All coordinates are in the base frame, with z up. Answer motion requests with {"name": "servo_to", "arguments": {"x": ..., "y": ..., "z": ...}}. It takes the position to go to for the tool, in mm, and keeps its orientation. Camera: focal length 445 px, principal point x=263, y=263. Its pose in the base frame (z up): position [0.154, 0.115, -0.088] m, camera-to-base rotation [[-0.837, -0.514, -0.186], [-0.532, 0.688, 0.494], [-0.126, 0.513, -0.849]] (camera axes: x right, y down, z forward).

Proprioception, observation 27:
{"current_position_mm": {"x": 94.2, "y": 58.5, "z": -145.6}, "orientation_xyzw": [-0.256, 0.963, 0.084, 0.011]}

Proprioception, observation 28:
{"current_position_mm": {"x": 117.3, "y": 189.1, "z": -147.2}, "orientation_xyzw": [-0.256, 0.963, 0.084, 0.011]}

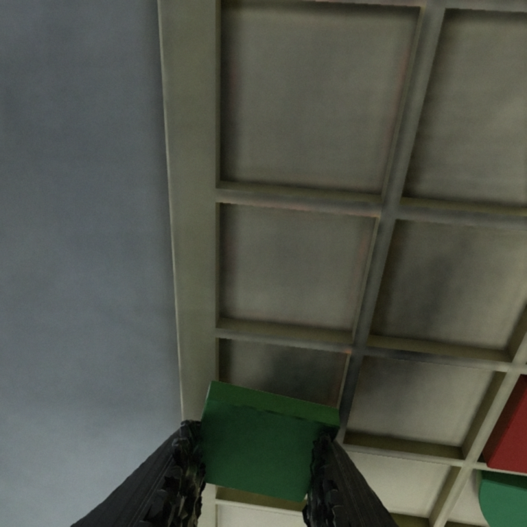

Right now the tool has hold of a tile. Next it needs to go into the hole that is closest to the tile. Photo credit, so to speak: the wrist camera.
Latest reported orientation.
[-0.256, 0.963, 0.084, 0.011]
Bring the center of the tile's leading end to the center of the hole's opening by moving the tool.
{"name": "servo_to", "arguments": {"x": 117.8, "y": 183.1, "z": -154.2}}
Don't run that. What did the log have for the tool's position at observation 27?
{"x": 94.2, "y": 58.5, "z": -145.6}
